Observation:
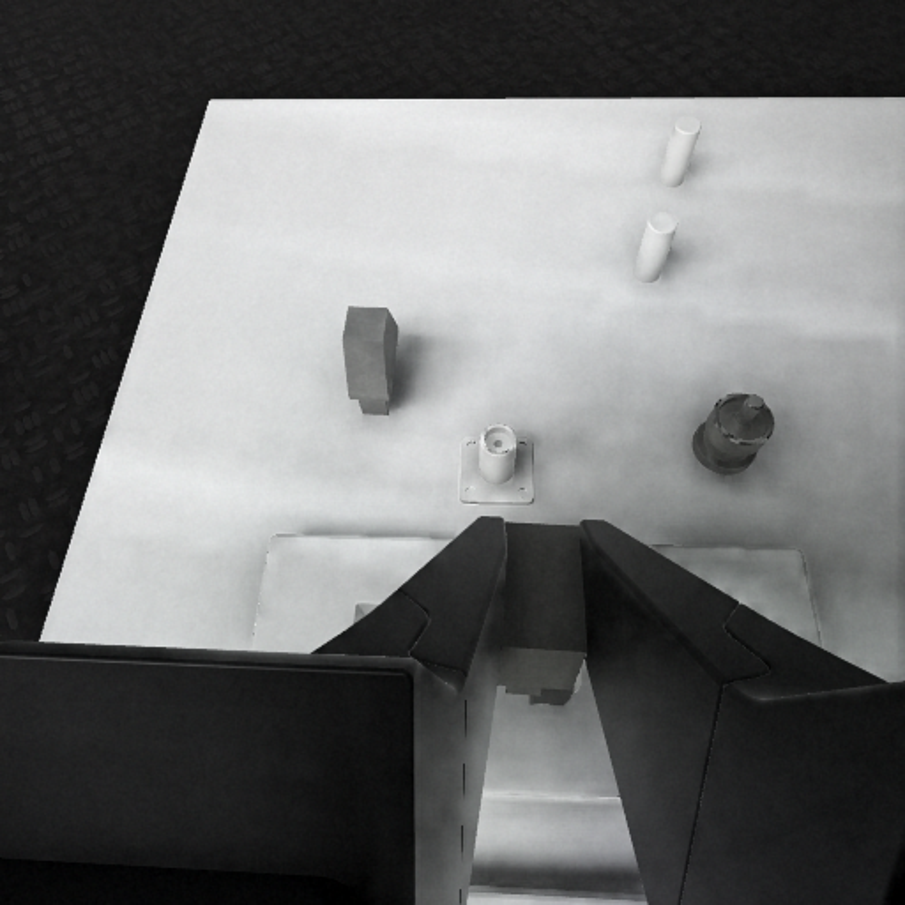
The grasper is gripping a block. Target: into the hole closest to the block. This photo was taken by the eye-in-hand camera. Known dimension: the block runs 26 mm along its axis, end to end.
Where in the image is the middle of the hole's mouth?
[554, 656]
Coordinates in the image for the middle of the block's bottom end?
[529, 649]
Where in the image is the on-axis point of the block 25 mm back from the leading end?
[542, 586]
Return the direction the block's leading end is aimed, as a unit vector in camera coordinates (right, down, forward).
[0.01, 0.62, 0.79]
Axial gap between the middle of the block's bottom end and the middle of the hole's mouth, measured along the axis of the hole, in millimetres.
Unclear from nearly end-on: roughly 11 to 26 mm. A look from the side would settle it.
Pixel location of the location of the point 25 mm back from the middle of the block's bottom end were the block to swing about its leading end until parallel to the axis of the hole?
[541, 617]
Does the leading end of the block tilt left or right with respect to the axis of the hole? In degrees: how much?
Left, 1°
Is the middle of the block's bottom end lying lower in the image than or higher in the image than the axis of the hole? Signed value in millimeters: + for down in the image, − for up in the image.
1.4
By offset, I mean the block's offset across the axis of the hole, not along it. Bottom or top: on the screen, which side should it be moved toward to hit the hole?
top
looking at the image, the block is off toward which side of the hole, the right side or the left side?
the left side
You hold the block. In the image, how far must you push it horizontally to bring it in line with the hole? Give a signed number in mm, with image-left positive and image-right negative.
-6.2 mm
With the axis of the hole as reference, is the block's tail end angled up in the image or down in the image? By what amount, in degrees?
Up, 11°
